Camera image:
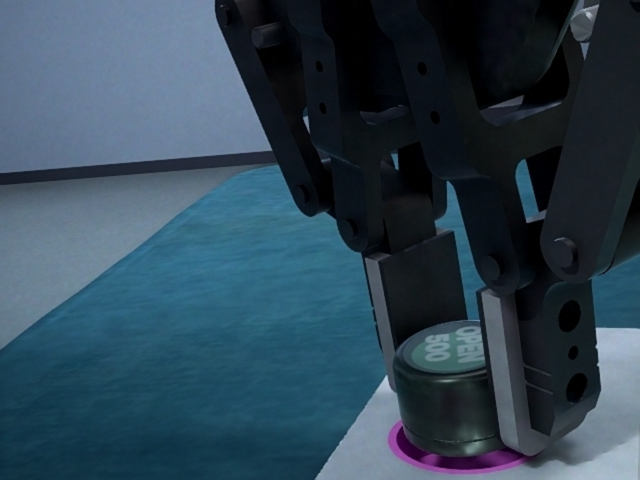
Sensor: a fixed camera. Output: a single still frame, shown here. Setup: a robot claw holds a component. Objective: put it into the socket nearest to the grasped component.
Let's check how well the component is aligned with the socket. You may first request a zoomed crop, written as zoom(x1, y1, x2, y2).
zoom(340, 240, 580, 480)
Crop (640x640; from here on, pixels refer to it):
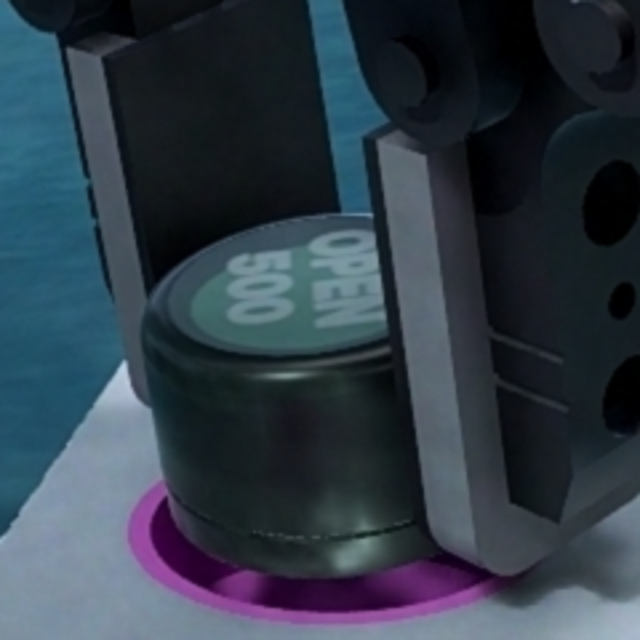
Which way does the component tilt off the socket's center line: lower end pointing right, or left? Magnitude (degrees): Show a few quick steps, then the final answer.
Lower end at (341, 480)
10 mm back along its center line: (325, 378)
If it were straight, that would be at (334, 371)
The difference has a component of 10.1 px left
At about 12.02 px/mm, that's 10.1 / 12.02 = 0.8 mm
Its top leans asin(0.8 / 10) = 5° that way, so its lower end points right
=> 5 degrees right
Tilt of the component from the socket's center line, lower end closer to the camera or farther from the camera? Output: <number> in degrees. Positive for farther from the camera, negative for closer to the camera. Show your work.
Lower end at (341, 480)
10 mm back along its center line: (325, 378)
If it were straight, that would be at (334, 371)
The difference has a component of 5.0 px closer to the camera
At about 4.67 px/mm, that's 5.0 / 4.67 = 1.1 mm
Its top leans asin(1.1 / 10) = 6° that way, so its lower end points farther from the camera
=> 6
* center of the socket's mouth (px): (339, 520)
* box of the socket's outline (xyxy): [149, 440, 533, 612]
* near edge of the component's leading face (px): (350, 579)
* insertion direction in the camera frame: [0.10, 0.97, 0.23]
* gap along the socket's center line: 3.7 mm
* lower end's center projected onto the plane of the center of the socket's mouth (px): (344, 521)
